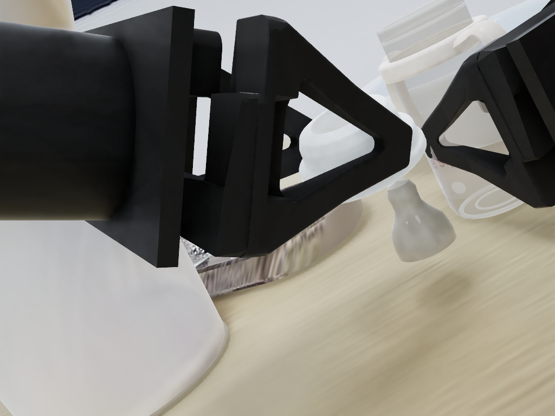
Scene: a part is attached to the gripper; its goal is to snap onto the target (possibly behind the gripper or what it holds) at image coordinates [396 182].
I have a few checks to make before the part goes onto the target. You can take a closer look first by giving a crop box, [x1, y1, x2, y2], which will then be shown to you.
[300, 70, 470, 240]
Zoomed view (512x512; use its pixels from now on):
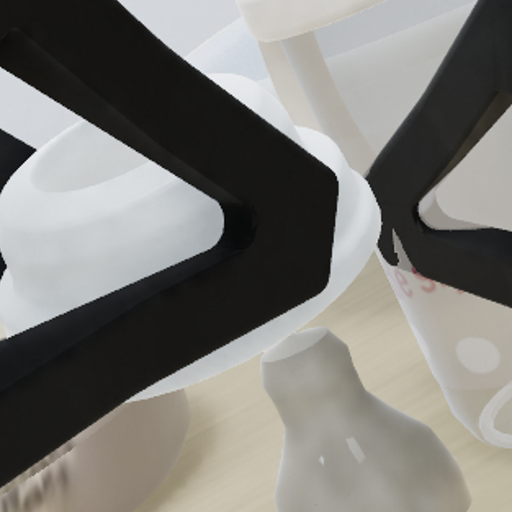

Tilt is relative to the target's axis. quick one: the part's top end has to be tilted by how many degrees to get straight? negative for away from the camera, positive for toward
-12°

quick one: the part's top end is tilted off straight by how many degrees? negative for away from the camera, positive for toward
+12°

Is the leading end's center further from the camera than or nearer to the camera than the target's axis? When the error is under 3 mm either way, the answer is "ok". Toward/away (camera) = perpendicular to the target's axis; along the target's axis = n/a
ok

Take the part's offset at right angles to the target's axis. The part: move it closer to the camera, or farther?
Closer

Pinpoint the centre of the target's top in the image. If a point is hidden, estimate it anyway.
[291, 339]

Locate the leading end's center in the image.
[194, 290]

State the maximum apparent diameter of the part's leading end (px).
397

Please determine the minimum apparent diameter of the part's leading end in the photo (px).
164

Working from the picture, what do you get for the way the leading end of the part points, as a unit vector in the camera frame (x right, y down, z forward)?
[0.45, 0.79, 0.41]

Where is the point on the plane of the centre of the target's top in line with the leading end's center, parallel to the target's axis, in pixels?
[231, 365]

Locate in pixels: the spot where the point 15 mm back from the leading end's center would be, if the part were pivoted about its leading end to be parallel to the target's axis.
[144, 189]
